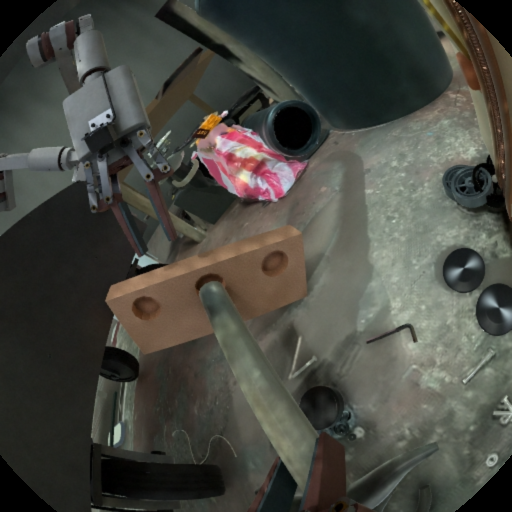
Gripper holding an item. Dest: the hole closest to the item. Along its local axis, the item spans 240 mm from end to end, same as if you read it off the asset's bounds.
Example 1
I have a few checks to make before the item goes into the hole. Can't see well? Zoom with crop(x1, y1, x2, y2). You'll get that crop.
crop(160, 240, 300, 380)
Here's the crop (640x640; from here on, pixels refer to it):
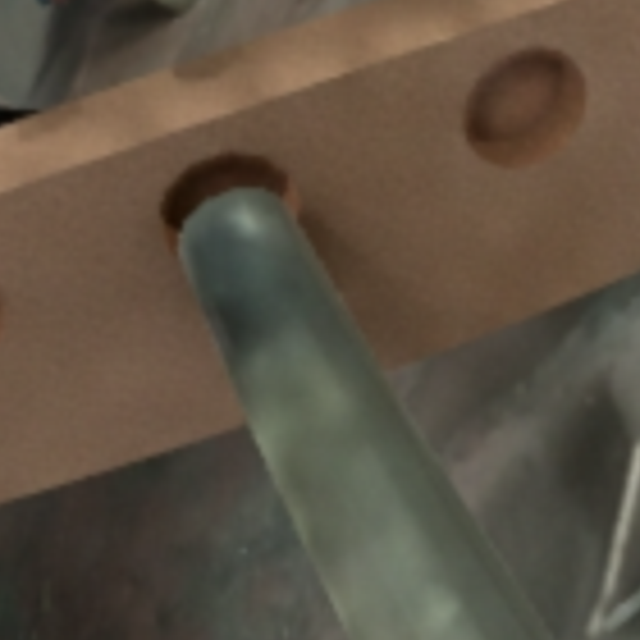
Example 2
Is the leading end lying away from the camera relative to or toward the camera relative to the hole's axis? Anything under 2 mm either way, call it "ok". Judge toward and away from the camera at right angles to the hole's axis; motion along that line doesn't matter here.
ok
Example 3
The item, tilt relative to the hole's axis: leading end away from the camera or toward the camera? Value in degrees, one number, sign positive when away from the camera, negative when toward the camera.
-10.6
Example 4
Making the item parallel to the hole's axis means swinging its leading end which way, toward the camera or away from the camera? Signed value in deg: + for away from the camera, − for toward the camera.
10.6
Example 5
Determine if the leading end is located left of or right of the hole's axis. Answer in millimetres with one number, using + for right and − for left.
-0.1
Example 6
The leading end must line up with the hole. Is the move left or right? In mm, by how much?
0.1 mm right
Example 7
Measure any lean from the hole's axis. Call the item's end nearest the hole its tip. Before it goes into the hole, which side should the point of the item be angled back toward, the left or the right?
It should be angled back toward the right.
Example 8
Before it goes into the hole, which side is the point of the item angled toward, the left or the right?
It's angled toward the left.
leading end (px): [234, 231]
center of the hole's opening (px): [229, 215]
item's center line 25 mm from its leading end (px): [268, 308]
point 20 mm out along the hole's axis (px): [244, 264]
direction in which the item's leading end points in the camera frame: [-0.43, -0.55, 0.72]
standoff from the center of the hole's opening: 6.3 mm
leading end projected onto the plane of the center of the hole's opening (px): [229, 216]
